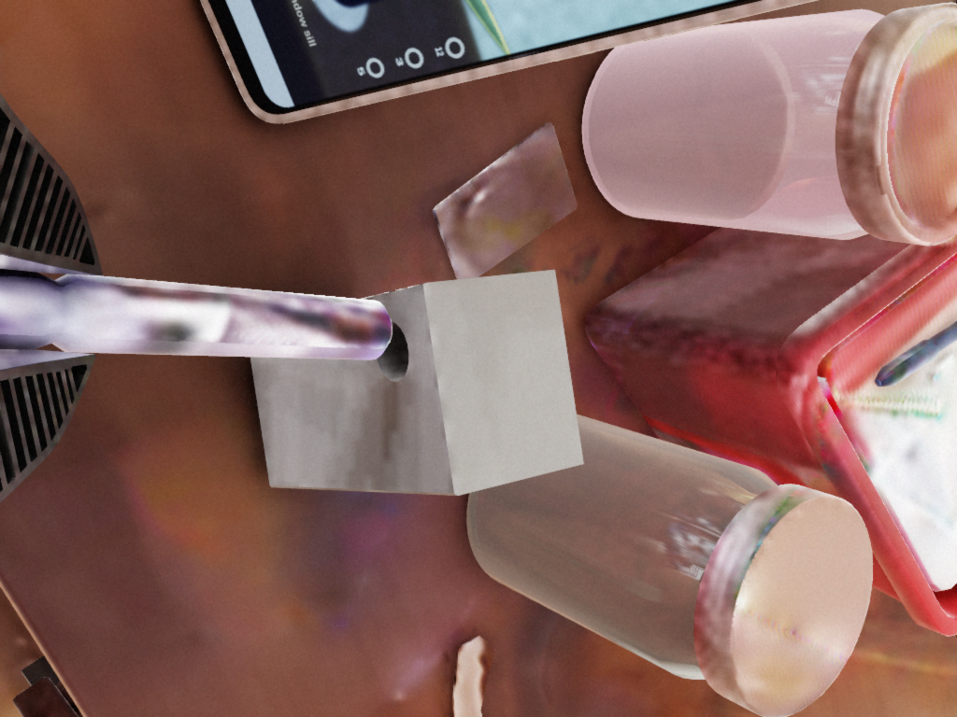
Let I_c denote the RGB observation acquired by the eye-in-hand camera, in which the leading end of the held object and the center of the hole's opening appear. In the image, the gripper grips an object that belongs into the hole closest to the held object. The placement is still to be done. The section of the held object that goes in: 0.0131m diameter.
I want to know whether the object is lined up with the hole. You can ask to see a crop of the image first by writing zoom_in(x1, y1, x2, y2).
zoom_in(180, 190, 490, 500)
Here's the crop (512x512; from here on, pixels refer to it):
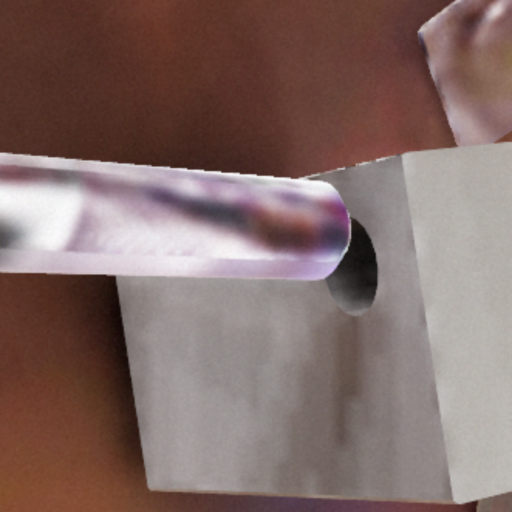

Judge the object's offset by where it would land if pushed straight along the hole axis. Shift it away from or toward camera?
Away

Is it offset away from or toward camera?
Toward

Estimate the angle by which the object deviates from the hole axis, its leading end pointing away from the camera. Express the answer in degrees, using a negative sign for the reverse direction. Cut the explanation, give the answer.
4

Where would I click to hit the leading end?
[333, 231]

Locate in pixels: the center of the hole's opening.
[349, 265]

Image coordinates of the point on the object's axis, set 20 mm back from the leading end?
[202, 224]

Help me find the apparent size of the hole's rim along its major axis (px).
101

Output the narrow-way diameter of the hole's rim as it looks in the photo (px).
54

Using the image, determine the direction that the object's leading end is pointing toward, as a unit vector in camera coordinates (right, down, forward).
[0.76, 0.03, 0.65]

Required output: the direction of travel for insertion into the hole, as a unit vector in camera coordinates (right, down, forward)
[0.79, -0.13, 0.60]

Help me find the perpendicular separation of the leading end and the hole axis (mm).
8
